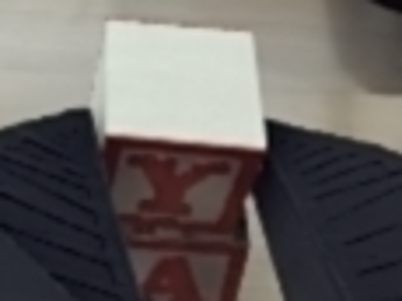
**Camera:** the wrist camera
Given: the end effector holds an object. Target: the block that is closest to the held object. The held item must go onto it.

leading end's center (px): [156, 168]
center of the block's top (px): [174, 184]
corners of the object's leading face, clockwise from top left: [88, 107], [220, 119], [231, 236], [86, 222]
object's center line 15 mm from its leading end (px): [169, 125]
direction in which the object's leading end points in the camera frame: [-0.02, 0.66, 0.75]
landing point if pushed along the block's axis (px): [155, 178]
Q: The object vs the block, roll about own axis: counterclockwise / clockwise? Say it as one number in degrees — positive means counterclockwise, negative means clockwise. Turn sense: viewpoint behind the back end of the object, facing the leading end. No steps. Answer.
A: 0.9
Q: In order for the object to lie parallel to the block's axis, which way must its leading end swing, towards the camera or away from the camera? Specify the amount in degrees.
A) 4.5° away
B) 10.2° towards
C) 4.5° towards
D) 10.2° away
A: C
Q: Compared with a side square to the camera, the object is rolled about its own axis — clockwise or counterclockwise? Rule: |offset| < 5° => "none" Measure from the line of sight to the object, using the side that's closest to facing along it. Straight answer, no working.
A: counterclockwise
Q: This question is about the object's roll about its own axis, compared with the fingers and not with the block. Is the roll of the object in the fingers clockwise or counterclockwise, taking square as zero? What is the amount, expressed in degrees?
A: 4.4° clockwise
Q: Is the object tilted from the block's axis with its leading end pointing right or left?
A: left
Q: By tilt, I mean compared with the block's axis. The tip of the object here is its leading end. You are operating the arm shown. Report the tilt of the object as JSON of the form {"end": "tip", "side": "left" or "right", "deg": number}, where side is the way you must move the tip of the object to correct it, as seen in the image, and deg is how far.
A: {"end": "tip", "side": "right", "deg": 4.6}
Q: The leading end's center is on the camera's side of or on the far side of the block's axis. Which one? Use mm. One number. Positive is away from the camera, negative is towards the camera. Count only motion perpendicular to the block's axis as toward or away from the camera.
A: 1
